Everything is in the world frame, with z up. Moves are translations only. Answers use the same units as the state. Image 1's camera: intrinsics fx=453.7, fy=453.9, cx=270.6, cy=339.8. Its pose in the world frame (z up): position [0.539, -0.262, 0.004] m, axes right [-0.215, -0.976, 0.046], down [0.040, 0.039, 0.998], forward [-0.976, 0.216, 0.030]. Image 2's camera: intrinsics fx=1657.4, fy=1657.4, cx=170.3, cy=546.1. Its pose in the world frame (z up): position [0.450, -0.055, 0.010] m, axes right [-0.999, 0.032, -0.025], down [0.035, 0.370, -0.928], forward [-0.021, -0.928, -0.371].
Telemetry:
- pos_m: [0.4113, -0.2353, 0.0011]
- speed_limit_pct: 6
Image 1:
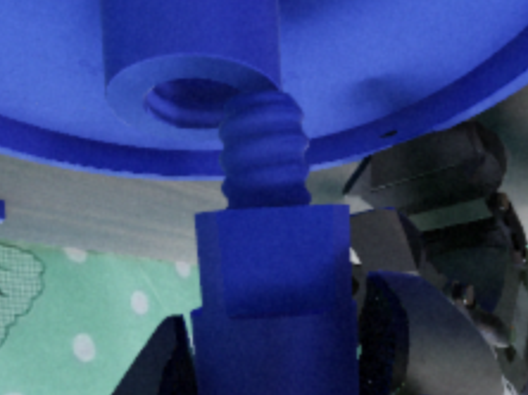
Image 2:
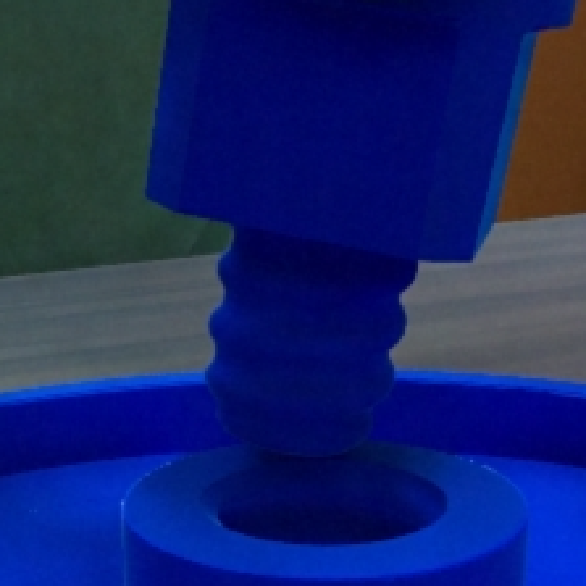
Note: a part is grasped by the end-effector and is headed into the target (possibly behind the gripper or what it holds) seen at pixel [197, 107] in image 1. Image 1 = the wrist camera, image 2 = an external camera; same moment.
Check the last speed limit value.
6%

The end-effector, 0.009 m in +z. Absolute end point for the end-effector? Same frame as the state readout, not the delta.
[0.4113, -0.2353, 0.0101]

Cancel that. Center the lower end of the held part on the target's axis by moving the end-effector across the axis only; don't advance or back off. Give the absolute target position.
[0.4090, -0.2185, 0.0011]
